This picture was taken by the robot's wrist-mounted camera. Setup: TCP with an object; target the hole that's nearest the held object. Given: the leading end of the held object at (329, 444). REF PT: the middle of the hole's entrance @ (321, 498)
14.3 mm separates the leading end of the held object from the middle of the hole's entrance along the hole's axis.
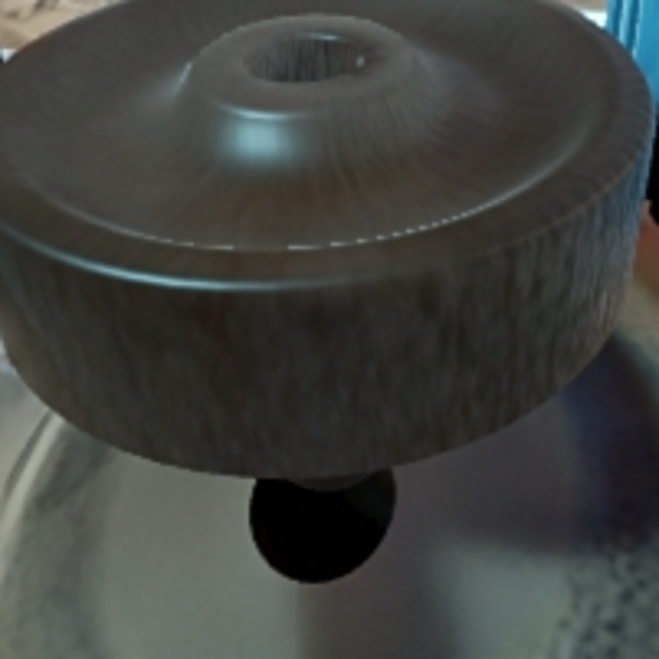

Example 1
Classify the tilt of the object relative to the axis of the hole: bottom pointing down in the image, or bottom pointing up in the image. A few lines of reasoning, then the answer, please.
Bottom at (329, 444)
50 mm back along its center line: (302, 90)
If it were straight, that would be at (162, 181)
The difference has a component of 86.6 px up in the image
At about 7.54 px/mm, that's 86.6 / 7.54 = 11.5 mm
Its tail end leans asin(11.5 / 50) = 13° that way, so its bottom points down in the image
Answer: down

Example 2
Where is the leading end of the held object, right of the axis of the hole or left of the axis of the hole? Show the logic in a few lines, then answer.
Bottom at (329, 444), hole at (321, 498)
Gap along the axis ≈ 14.3 mm
Pushed straight in, it lands at (359, 491)
Its miss has a component of 38.3 px right
Scale that way ≈ 7.03 px/mm
Offset = 38.3 / 7.03 = 5.4 mm
Answer: right

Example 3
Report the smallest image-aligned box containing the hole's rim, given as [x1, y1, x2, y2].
[249, 424, 396, 583]

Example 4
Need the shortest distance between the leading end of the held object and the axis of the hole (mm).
5.5 mm
